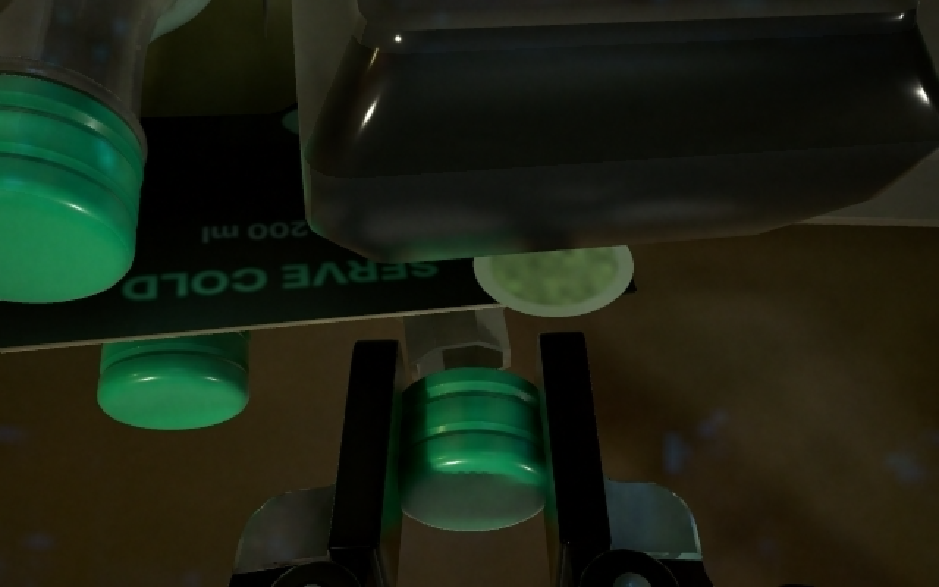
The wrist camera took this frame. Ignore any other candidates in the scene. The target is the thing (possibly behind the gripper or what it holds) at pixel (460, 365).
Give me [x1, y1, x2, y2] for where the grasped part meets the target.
[320, 240, 660, 580]
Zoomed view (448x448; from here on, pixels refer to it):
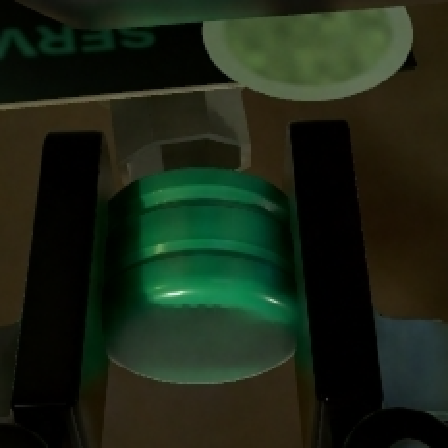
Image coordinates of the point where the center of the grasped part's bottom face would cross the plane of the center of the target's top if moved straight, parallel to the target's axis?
x=185, y=136
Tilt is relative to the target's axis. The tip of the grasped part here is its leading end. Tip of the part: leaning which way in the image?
Right
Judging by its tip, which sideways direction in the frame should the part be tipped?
Left
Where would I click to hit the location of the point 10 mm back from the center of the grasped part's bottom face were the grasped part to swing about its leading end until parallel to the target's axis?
x=210, y=299
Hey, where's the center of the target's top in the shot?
x=185, y=165
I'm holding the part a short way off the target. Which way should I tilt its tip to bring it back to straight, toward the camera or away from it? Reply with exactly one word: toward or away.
toward
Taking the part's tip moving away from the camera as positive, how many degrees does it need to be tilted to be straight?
-13°
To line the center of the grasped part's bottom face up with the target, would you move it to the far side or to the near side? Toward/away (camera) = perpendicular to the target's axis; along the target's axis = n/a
Far side
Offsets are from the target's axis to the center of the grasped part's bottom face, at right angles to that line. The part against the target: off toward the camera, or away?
toward the camera
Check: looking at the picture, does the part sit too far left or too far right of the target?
Too far right
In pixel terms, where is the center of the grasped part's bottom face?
x=198, y=223
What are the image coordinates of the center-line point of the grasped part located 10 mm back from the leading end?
x=200, y=293
